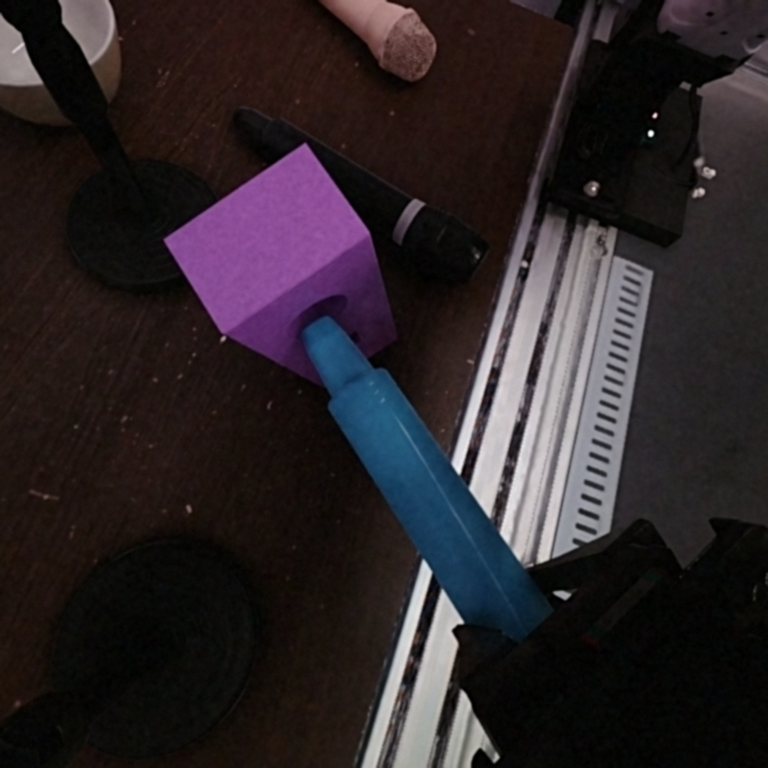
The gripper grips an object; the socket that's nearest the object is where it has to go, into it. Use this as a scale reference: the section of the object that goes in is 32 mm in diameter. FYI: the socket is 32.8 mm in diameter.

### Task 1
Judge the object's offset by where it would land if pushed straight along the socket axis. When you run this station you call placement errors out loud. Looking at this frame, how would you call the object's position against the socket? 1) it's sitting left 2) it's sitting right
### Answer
1

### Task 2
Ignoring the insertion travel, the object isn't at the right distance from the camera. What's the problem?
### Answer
It's too far from the camera.
